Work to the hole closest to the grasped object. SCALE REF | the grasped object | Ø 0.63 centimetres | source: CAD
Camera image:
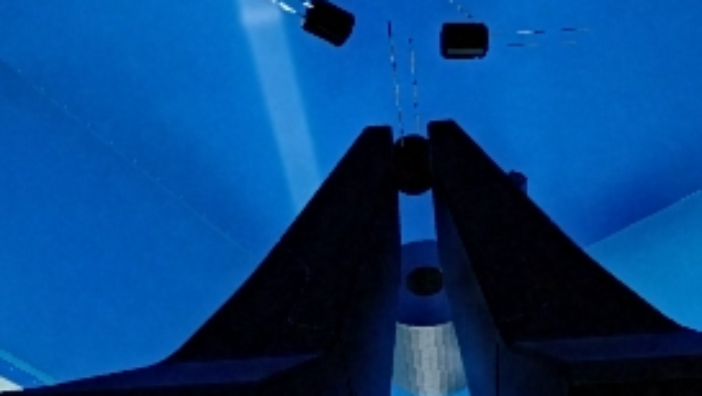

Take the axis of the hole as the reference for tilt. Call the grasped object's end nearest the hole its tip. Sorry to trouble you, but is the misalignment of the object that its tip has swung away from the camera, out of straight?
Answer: No

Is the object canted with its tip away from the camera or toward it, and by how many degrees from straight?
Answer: Tip toward the camera, 3°

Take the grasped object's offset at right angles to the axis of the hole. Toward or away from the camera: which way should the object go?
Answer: Away from the camera

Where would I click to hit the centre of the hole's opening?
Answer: [425, 281]

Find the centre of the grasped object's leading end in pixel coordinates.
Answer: [415, 184]

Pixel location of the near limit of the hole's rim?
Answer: [427, 296]

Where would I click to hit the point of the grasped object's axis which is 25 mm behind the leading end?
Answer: [401, 45]

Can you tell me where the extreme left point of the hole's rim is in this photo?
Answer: [405, 283]

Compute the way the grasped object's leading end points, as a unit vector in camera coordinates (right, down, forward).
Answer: [0.12, 0.79, 0.60]

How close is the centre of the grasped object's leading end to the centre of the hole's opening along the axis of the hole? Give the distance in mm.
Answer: 25 mm

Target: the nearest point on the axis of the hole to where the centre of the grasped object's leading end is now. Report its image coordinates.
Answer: [413, 175]

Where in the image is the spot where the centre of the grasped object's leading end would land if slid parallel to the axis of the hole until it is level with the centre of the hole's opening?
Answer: [426, 290]

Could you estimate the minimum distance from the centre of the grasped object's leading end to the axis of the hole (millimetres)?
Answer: 2 mm
